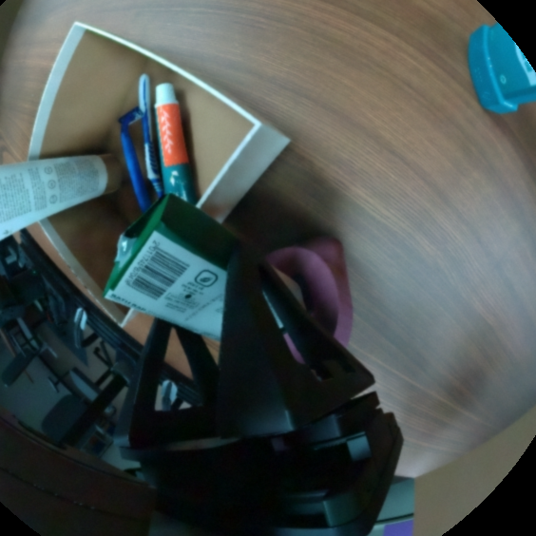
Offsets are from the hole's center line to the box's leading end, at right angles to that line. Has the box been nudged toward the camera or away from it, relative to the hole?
Toward it
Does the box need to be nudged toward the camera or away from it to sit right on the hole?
Away from it
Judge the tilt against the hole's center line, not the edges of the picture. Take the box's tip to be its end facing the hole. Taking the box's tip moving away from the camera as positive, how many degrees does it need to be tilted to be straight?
-2°
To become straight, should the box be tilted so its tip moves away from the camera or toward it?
It should be tilted so its tip moves toward the camera.
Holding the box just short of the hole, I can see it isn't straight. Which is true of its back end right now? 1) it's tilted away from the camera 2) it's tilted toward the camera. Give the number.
2
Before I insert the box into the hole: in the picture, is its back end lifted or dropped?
Lifted
